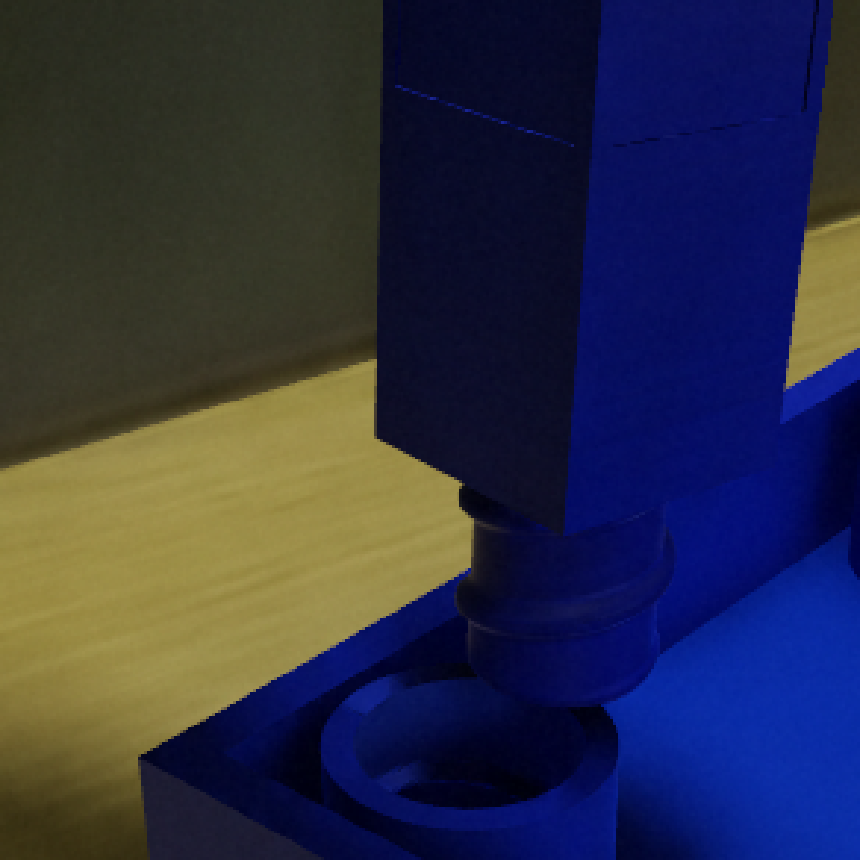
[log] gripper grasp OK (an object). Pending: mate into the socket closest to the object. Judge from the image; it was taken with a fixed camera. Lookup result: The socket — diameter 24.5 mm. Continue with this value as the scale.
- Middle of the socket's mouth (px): (470, 740)
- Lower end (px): (560, 663)
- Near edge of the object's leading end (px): (561, 710)
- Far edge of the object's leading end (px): (558, 619)
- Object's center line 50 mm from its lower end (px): (593, 214)
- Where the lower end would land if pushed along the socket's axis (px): (559, 686)
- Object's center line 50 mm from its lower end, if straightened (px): (571, 221)
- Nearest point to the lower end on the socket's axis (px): (470, 717)
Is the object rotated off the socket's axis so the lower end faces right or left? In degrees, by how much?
Left, 2°
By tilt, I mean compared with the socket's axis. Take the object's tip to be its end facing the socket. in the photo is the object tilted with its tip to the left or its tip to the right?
left
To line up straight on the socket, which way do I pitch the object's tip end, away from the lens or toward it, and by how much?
Away from the lens, 3°
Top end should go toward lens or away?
toward
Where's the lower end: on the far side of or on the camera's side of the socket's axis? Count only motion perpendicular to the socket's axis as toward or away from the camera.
Far side
